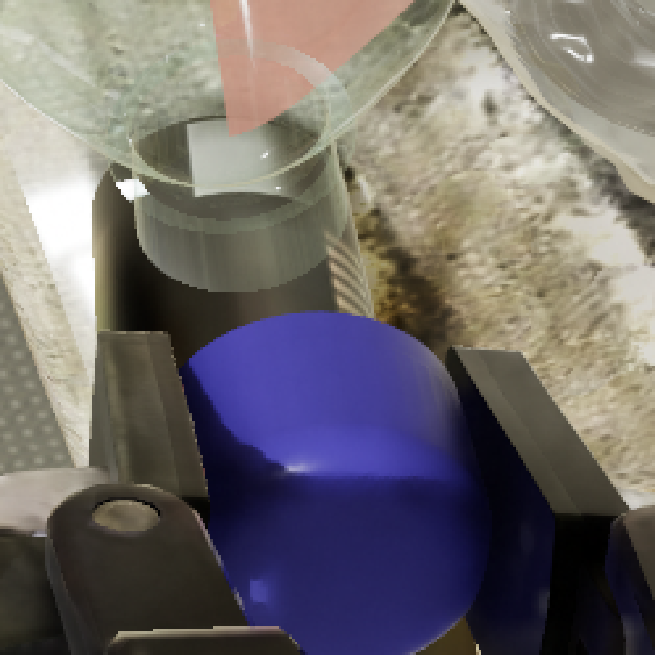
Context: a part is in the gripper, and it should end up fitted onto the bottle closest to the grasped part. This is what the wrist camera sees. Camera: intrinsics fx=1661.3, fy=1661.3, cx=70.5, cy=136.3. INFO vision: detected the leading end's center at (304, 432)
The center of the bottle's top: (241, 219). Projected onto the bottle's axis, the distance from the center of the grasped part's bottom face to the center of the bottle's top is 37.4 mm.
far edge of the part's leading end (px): (321, 541)
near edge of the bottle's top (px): (229, 140)
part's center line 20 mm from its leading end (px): (334, 583)
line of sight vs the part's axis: 43 degrees
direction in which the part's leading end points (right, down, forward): [-0.01, -0.53, 0.85]
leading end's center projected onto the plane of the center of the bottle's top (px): (264, 180)
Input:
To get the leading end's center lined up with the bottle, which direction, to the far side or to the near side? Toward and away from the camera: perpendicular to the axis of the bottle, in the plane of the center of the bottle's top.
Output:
far side
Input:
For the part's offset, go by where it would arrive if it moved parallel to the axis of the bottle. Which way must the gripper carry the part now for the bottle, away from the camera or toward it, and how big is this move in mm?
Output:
Away from the camera, 5.9 mm.
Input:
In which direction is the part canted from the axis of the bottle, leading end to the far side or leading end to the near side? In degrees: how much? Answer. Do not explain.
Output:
far side, 9 degrees
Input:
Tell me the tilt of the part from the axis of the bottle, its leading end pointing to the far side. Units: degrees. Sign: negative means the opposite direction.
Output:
9
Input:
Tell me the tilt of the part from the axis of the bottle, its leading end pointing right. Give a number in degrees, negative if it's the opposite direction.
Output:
-1
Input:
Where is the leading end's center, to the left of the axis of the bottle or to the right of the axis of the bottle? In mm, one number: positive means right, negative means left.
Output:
3.3
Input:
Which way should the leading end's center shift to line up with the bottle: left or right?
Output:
left
